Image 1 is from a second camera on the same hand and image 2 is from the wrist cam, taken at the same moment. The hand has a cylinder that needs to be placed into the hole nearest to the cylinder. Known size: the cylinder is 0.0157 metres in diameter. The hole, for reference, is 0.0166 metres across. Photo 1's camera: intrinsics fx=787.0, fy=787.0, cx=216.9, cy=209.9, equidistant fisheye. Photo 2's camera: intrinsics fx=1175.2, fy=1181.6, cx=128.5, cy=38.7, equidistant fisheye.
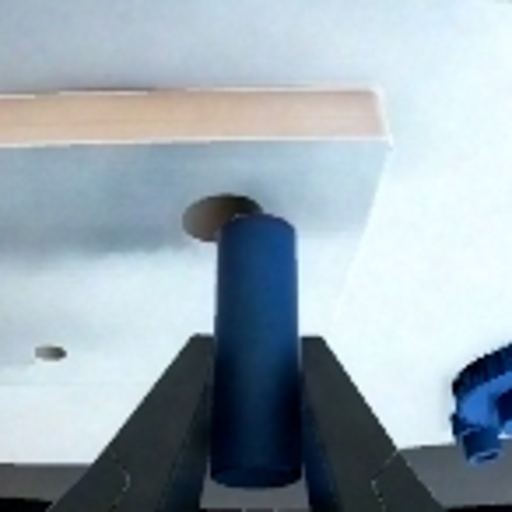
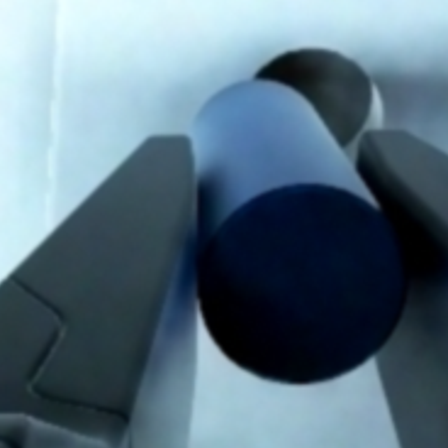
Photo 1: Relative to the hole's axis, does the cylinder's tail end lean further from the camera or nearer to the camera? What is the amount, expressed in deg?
2° further
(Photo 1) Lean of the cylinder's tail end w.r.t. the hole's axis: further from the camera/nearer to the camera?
further
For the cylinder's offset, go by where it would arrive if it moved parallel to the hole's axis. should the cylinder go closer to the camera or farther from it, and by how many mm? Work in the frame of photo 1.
farther from the camera, 1.8 mm
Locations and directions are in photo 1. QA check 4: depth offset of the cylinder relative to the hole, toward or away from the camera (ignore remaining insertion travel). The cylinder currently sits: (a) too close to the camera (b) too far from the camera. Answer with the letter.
a
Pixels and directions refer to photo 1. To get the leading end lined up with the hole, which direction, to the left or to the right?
left
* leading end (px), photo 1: (256, 234)
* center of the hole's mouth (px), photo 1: (223, 220)
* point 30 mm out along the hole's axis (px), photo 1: (233, 353)
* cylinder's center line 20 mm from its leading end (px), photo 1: (256, 325)
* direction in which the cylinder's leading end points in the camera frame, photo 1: [0.03, -0.83, 0.56]
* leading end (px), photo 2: (256, 147)
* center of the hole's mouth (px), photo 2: (311, 119)
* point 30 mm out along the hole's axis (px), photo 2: (322, 192)
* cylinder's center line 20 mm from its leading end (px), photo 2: (271, 191)
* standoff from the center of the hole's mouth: 0.0053 m
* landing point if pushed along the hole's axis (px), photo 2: (257, 136)
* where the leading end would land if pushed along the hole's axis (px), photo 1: (254, 212)
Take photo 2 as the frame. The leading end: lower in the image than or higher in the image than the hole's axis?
lower
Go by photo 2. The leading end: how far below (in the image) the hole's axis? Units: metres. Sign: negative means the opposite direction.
0.0021
